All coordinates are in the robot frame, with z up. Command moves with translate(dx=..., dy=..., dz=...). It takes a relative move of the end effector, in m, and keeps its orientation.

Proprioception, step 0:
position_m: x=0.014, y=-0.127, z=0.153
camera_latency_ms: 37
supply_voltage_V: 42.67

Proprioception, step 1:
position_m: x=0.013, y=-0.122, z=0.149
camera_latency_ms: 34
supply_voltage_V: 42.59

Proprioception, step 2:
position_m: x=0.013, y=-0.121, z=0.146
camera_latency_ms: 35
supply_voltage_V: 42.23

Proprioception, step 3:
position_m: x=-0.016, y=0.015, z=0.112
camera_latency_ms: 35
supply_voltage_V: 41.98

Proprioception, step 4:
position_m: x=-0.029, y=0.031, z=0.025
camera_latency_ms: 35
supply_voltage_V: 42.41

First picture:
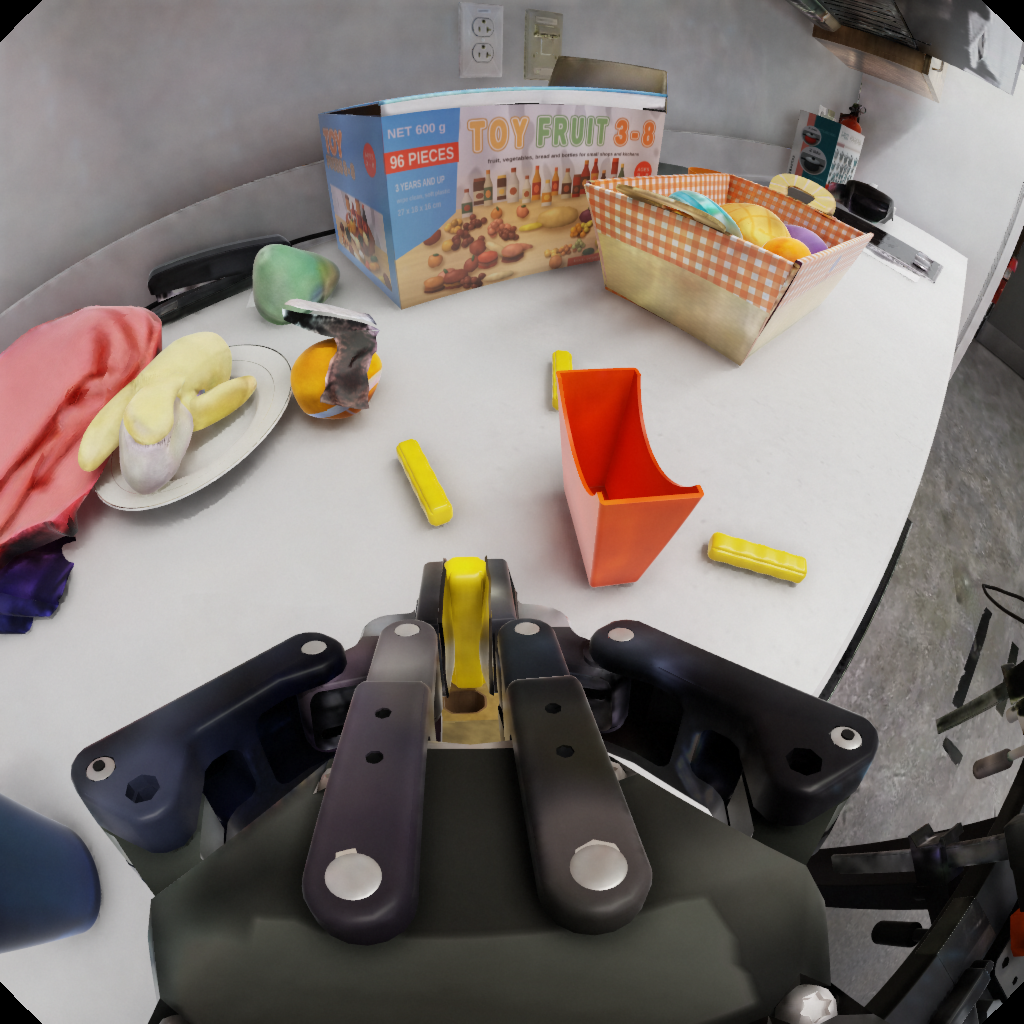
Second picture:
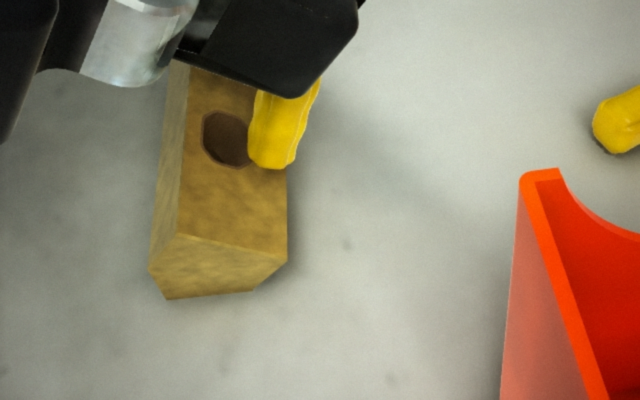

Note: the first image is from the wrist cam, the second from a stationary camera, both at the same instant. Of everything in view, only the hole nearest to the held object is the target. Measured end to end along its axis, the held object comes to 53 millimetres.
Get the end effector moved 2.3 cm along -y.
translate(dx=0.000, dy=-0.023, dz=0.000)
